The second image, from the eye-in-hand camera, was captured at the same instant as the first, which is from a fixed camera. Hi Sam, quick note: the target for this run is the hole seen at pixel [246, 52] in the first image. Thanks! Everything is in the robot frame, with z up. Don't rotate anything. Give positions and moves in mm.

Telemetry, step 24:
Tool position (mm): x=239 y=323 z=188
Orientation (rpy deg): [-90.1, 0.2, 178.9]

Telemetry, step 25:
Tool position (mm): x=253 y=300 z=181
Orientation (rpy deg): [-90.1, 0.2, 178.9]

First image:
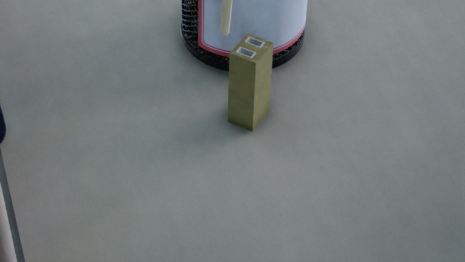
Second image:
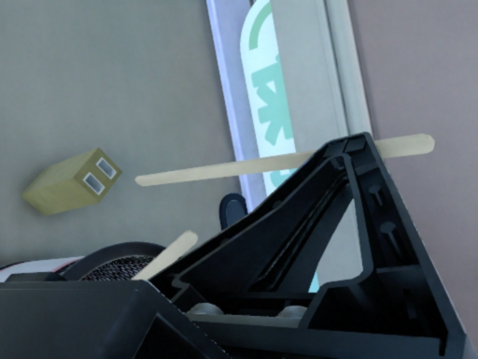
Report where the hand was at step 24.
x=239 y=323 z=188
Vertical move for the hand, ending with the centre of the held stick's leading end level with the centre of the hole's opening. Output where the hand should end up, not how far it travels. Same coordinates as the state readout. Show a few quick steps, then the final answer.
Now at x=253 y=300 z=181
Move by x=0 y=0 z=-9
x: 253 + 0 = 253
y: 300 + 0 = 300
z: 181 - 9 = 172
Answer: x=253 y=300 z=172
